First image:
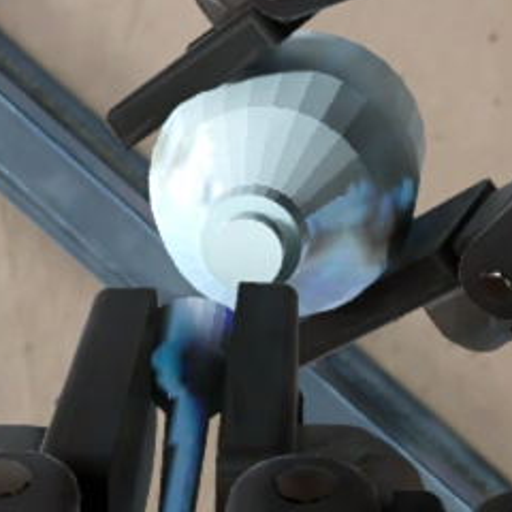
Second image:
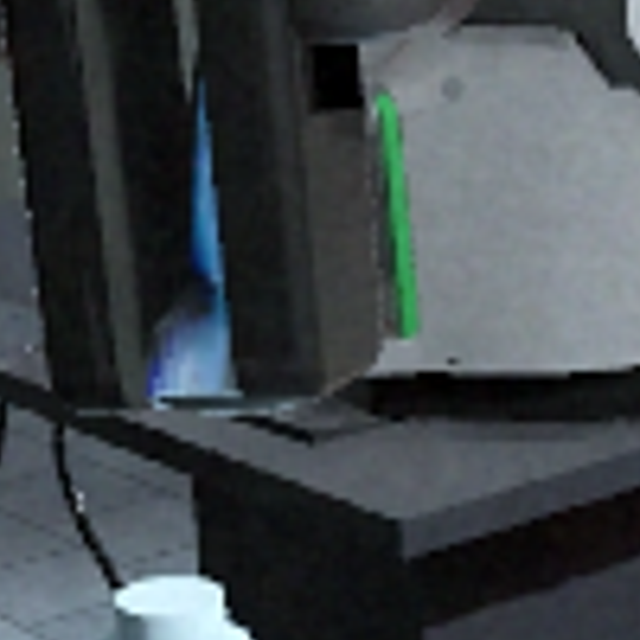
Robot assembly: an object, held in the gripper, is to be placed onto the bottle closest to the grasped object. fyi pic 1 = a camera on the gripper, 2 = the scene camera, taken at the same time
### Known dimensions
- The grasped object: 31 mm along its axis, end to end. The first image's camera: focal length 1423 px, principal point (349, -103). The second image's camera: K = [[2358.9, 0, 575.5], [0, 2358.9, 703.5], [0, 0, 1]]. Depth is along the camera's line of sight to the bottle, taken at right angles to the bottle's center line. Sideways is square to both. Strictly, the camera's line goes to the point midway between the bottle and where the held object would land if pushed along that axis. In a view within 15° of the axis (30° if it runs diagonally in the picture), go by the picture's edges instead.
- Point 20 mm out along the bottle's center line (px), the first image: (222, 306)
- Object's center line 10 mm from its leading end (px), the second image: (219, 281)

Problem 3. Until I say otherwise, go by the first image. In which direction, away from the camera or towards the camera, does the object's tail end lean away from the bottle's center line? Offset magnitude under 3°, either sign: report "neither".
Away

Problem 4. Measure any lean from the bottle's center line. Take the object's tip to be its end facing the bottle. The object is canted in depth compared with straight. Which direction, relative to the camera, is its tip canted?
Toward the camera

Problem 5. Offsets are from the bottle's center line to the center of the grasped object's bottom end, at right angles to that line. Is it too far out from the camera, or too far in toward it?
Too far out from the camera, 6.7 mm.

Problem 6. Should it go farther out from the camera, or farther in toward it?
Farther in toward the camera, 6.7 mm.

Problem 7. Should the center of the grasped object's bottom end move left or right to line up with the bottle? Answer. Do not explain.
Right

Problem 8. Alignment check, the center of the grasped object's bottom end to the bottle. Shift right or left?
Right
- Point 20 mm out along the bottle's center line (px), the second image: (149, 360)

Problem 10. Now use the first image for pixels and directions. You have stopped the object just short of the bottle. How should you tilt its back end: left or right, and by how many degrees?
Left, 12.6°

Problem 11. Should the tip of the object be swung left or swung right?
It should be swung right.
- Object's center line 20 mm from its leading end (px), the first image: (176, 486)
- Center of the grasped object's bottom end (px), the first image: (196, 342)
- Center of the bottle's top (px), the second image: (169, 595)
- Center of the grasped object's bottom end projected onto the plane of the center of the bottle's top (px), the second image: (231, 573)
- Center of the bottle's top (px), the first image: (245, 255)
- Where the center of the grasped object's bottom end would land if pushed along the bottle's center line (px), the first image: (216, 300)
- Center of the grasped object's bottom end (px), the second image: (219, 402)
